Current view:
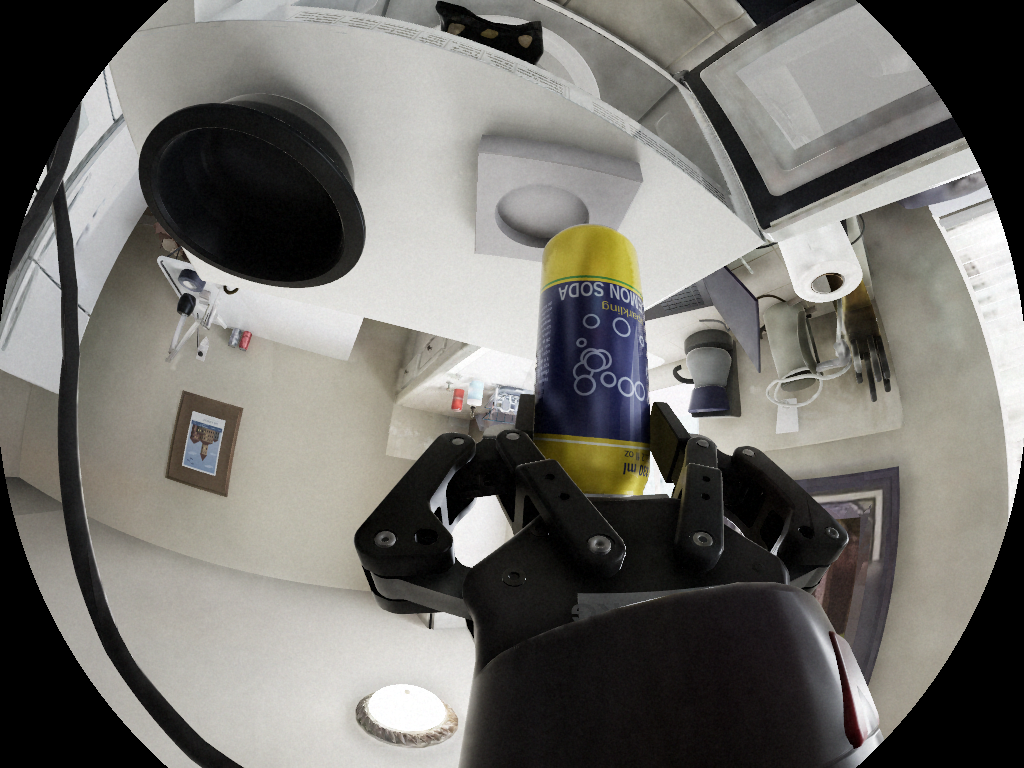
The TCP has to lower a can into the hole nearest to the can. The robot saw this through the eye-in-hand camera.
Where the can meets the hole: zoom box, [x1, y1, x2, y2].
[410, 130, 840, 560]
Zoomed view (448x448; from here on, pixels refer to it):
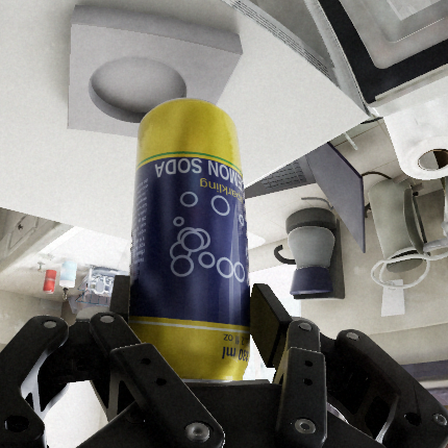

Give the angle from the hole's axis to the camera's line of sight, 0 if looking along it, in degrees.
45

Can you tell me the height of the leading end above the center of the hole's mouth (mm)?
27

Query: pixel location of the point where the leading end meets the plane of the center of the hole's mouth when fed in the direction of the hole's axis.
(186, 94)

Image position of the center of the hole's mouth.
(137, 92)

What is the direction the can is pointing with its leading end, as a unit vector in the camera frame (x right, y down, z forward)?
[0.09, -0.94, 0.33]

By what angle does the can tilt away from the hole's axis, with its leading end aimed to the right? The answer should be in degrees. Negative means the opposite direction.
-1

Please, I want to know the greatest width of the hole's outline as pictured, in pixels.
99

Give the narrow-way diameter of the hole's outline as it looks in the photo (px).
67

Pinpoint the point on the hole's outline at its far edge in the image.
(139, 123)

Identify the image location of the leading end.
(187, 126)

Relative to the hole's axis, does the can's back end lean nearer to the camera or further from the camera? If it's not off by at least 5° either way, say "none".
none

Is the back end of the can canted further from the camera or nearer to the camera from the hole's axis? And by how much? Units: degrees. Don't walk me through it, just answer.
1° nearer

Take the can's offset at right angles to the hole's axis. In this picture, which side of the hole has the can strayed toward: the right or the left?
It has strayed toward the right.
